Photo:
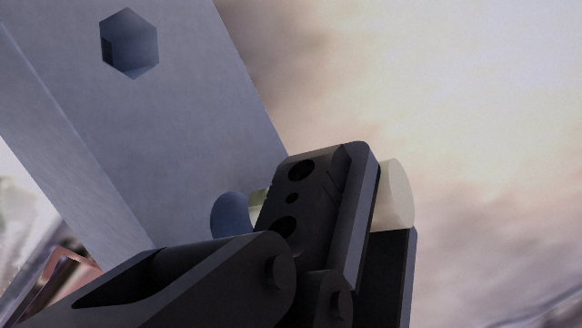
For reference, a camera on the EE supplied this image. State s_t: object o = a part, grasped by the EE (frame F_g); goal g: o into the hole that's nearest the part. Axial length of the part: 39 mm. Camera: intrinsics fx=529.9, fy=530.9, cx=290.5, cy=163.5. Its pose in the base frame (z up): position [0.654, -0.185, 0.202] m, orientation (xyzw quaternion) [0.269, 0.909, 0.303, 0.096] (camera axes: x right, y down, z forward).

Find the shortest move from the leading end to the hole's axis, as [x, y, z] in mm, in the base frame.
[1.5, 1.9, 2.2]
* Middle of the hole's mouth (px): (236, 225)
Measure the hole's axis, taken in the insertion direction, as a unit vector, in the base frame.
[0.84, -0.04, -0.55]
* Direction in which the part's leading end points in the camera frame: [-0.86, 0.18, 0.48]
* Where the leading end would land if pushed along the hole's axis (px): (237, 213)
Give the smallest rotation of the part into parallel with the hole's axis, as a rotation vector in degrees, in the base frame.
[3, 18, 3]
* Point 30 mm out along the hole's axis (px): (315, 234)
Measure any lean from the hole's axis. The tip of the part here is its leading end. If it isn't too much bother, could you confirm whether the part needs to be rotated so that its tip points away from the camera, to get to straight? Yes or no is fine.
Yes
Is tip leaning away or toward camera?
toward
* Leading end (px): (264, 216)
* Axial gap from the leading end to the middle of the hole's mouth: 11.0 mm
